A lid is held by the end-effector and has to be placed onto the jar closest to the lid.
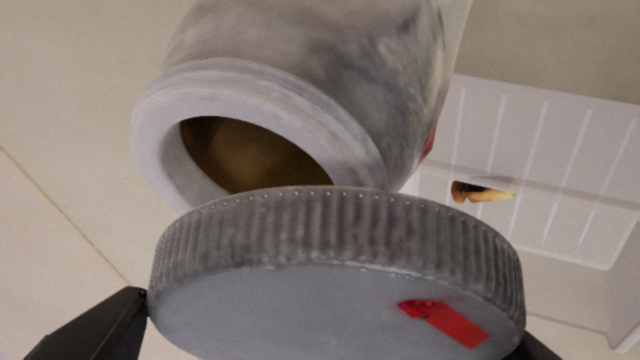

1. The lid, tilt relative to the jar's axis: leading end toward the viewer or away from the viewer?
toward

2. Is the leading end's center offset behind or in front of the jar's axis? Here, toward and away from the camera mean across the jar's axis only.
in front

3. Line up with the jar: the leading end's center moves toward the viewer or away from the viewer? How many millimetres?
9.1 mm away

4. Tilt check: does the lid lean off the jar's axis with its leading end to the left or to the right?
left

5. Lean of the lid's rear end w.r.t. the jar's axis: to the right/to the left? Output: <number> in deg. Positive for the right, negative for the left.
18
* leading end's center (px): (335, 276)
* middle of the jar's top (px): (245, 191)
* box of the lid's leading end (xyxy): [156, 183, 521, 333]
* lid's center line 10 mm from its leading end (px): (332, 345)
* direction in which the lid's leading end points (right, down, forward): [0.06, -0.85, 0.53]
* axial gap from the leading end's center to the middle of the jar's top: 12.2 mm
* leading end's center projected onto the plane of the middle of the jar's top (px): (361, 211)
